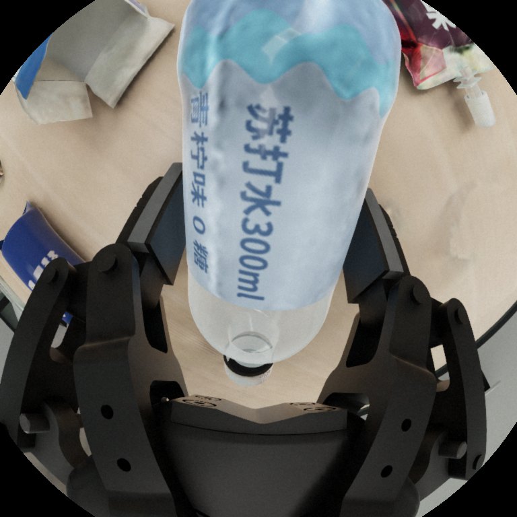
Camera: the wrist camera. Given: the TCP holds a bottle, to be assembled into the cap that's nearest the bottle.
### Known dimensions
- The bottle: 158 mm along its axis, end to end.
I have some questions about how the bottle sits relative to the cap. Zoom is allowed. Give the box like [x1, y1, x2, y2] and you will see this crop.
[180, 200, 400, 420]
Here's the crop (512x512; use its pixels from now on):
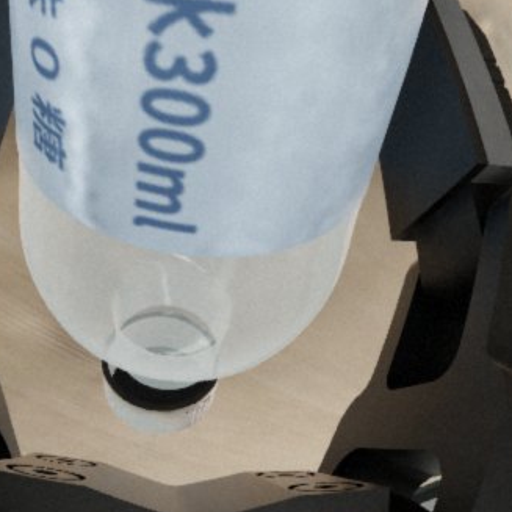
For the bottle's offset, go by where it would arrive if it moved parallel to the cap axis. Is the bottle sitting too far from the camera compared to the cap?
Yes
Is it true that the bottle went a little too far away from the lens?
Yes
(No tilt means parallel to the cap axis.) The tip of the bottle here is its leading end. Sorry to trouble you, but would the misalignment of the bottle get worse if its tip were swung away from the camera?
Yes
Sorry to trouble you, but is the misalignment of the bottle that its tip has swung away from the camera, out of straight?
Yes
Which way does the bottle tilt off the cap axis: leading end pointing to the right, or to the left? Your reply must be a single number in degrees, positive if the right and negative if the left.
-2
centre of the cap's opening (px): (161, 358)
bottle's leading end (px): (166, 345)
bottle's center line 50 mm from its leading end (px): (186, 206)
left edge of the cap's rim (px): (107, 354)
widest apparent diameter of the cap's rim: 105 px
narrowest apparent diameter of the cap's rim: 86 px
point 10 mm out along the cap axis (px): (161, 337)
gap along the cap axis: 3.3 mm
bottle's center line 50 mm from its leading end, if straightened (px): (175, 197)
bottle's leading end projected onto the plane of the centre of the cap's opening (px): (166, 352)
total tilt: 3 degrees
